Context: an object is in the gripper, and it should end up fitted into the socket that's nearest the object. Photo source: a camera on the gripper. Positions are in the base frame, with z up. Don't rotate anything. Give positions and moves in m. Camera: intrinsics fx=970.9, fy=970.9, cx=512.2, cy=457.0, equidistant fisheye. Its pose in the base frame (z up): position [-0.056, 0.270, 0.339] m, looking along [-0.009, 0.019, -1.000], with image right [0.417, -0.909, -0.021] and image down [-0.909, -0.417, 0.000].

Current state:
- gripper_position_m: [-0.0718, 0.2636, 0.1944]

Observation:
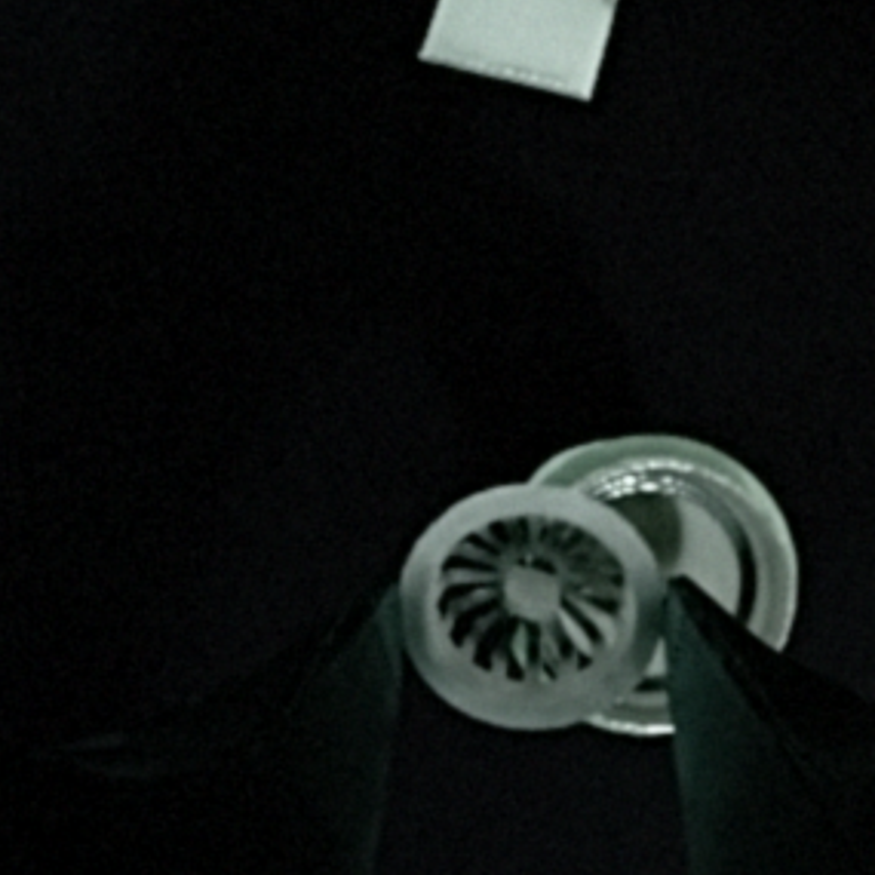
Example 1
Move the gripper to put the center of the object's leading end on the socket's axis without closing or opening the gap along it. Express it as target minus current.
[0.0046, -0.0233, 0.0000]
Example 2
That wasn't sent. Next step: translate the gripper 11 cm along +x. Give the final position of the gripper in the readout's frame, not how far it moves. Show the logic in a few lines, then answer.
Now at [-0.0718, 0.2636, 0.1944]
Move by [0.1100, 0.0000, 0.0000]
x: -0.0718 + 0.1100 = 0.0382
y: 0.2636 + 0.0000 = 0.2636
z: 0.1944 + 0.0000 = 0.1944
Answer: [0.0382, 0.2636, 0.1944]
